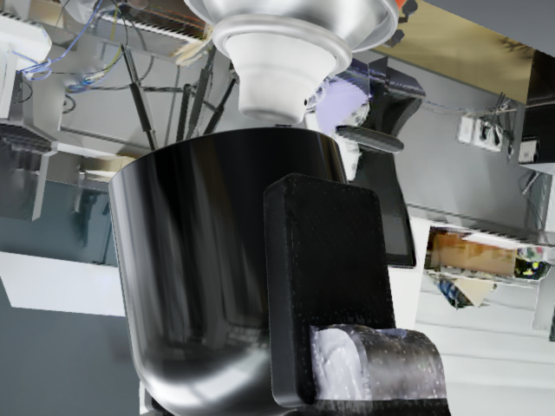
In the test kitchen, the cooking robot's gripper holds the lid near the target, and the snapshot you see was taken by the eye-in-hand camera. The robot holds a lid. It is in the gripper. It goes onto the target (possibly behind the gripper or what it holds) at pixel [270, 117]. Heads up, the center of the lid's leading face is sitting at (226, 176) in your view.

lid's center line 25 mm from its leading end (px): (247, 283)
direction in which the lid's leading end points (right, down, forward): [-0.21, -0.95, 0.24]
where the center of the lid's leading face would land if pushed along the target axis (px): (238, 112)
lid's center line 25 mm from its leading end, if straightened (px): (207, 284)
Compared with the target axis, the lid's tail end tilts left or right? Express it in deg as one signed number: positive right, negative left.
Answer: 20
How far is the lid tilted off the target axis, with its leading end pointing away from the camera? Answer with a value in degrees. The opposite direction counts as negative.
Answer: 14
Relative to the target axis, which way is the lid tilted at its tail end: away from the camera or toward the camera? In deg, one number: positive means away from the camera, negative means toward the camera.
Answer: -14
